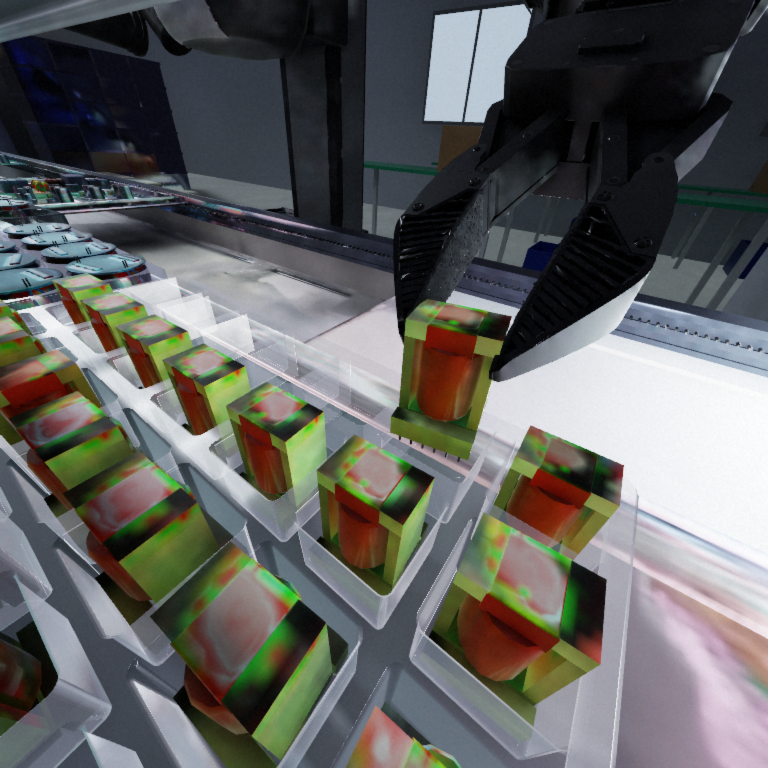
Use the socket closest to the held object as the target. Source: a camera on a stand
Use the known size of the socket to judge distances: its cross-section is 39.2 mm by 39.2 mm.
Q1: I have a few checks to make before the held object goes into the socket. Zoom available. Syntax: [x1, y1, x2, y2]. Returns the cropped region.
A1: [310, 250, 590, 530]
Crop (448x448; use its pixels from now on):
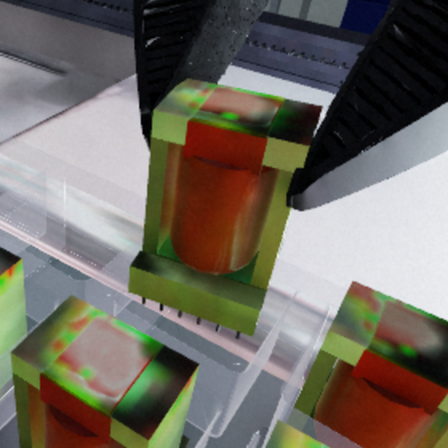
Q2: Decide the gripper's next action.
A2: Roll the held object 11 degrees clockwise, as seen from its upper end. Then push it straight in.
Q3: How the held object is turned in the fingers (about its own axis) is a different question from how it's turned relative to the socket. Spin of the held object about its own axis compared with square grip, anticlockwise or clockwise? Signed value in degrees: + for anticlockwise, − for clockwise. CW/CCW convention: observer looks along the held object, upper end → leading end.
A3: 11
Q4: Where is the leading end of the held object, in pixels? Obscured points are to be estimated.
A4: (206, 282)
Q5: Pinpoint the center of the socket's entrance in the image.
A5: (208, 290)
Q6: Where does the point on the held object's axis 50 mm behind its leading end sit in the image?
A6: (238, 116)
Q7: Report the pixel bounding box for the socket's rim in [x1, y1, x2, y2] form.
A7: [107, 227, 303, 377]
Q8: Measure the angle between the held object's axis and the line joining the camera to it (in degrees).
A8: 46 degrees
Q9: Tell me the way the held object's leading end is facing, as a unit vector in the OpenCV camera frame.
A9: [-0.03, 0.79, 0.61]
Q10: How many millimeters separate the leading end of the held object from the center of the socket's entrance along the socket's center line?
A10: 3.5 mm
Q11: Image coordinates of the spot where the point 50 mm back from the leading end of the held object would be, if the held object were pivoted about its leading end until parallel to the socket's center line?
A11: (244, 115)
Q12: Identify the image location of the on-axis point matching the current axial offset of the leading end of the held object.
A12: (210, 281)
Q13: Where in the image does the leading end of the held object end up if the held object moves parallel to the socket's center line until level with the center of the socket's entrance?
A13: (204, 291)
